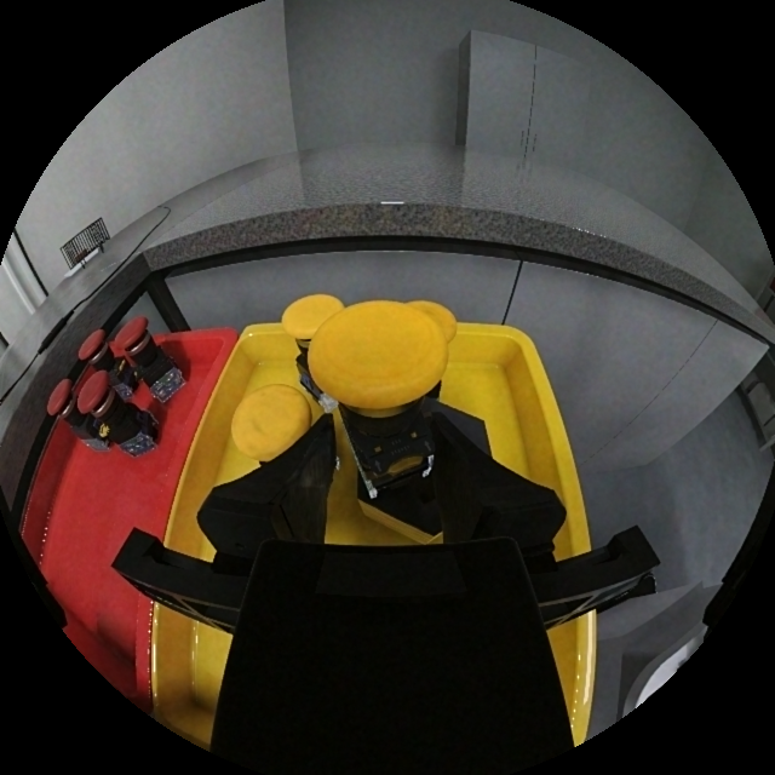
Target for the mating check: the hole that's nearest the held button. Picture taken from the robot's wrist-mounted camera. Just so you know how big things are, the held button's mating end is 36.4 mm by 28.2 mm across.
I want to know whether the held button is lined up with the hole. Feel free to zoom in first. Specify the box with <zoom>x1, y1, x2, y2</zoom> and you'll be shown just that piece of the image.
<zoom>240, 280, 490, 530</zoom>
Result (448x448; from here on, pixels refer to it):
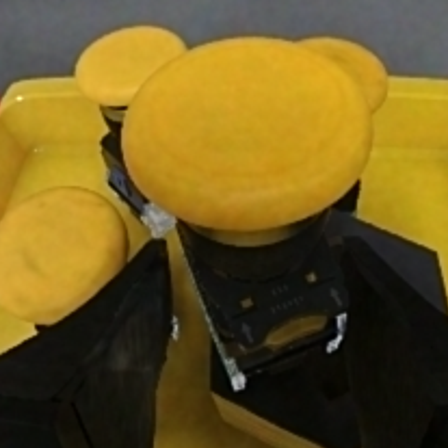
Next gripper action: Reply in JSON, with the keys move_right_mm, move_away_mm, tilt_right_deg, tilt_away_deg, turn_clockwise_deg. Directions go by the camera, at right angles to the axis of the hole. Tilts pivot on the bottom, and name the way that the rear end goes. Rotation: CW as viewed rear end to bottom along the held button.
{"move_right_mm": 19.2, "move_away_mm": 4.4, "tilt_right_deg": 1, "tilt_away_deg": 0, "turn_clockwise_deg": -9}
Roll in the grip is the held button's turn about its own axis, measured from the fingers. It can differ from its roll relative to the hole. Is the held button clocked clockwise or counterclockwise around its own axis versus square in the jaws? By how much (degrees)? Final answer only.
22 degrees counterclockwise
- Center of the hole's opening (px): (335, 317)
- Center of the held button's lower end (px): (262, 318)
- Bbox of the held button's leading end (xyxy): [193, 253, 337, 391]
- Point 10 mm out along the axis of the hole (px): (339, 301)
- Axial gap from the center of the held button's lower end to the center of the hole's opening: 4 mm
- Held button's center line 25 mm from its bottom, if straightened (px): (260, 273)
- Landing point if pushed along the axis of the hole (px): (263, 324)
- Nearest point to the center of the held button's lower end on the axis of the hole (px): (336, 311)
